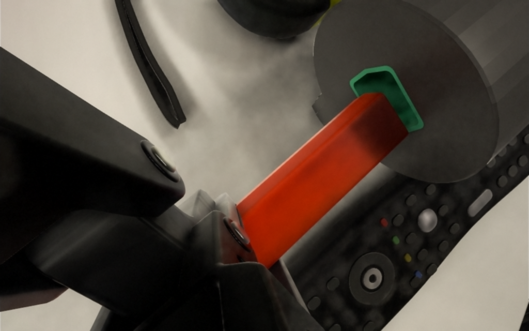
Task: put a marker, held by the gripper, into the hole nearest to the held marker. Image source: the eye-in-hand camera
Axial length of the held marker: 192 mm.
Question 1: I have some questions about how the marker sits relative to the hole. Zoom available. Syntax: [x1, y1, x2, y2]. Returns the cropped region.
[190, 1, 520, 331]
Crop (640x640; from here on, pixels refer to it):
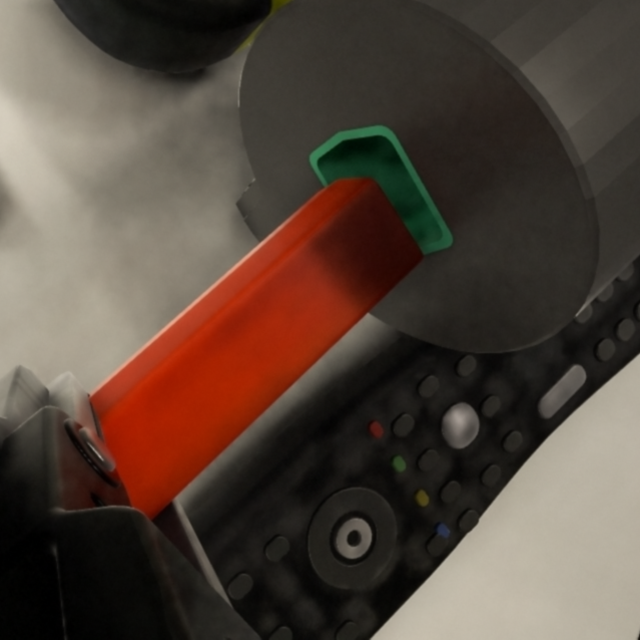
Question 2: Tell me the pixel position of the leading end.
(368, 223)
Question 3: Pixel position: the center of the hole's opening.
(375, 197)
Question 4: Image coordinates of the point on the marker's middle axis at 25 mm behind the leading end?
(271, 312)
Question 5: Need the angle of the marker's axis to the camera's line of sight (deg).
57
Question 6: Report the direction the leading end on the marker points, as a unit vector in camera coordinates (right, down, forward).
[0.74, -0.64, 0.19]
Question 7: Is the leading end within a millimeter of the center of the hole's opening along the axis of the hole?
No
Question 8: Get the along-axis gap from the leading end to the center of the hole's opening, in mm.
4.9
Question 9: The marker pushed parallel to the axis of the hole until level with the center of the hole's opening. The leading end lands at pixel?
(387, 208)
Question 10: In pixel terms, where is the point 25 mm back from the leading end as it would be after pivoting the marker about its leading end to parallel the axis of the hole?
(267, 307)
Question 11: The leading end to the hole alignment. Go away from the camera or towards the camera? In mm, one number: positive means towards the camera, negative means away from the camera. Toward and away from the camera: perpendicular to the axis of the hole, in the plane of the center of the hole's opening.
-0.5
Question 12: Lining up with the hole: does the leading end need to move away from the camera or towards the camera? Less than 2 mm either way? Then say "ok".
ok
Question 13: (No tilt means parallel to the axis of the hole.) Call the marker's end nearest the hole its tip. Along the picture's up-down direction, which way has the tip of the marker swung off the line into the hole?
Upward
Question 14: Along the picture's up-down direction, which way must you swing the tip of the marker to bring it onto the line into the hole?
Downward
